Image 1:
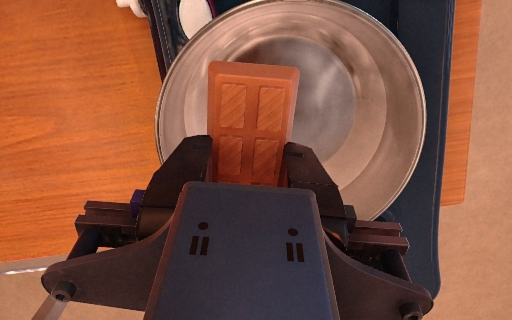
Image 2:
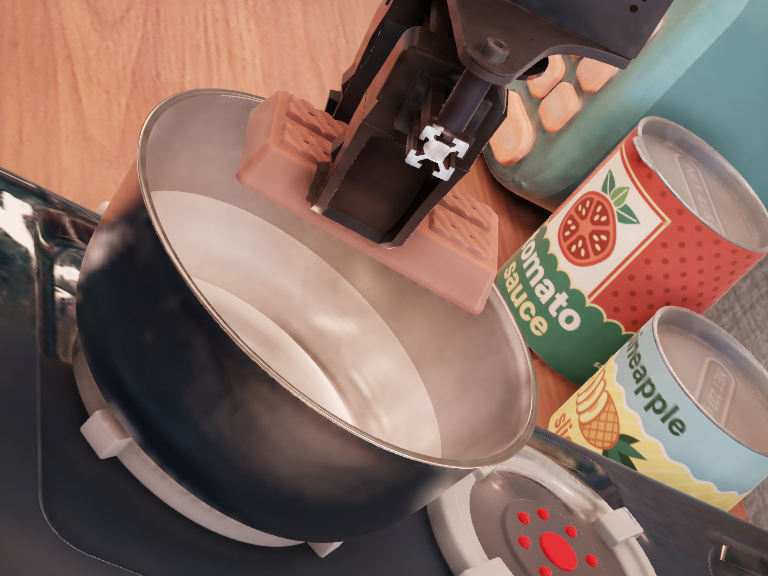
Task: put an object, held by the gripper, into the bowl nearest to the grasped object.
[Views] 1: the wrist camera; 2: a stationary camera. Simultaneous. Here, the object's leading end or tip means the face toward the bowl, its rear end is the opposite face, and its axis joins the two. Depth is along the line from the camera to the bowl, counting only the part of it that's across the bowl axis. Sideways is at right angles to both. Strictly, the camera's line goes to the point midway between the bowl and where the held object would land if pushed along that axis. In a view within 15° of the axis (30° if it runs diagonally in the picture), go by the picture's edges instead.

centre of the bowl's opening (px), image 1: (289, 140)
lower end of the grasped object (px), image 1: (248, 143)
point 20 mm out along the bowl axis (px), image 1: (293, 158)
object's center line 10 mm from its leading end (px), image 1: (247, 154)
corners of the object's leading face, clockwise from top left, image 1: (208, 59), (300, 67), (280, 211), (205, 205)
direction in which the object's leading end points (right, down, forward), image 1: [0.01, -0.48, 0.88]
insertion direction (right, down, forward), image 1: [0.00, -0.40, 0.92]
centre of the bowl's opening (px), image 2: (347, 269)
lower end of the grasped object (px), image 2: (363, 212)
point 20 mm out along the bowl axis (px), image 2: (399, 212)
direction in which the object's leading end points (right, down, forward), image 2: [-0.53, 0.69, 0.49]
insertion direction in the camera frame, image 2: [-0.60, 0.65, 0.46]
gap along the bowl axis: 5.5 mm
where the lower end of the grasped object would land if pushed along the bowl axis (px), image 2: (349, 228)
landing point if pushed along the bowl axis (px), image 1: (248, 139)

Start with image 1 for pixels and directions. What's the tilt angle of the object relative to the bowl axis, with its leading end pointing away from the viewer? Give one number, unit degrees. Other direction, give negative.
-5

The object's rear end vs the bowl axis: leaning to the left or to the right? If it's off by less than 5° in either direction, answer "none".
none

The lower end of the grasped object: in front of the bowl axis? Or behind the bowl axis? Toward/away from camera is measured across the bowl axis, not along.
in front

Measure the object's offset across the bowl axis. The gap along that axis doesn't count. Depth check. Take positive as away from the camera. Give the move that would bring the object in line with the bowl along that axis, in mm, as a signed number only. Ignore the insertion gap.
+2.3
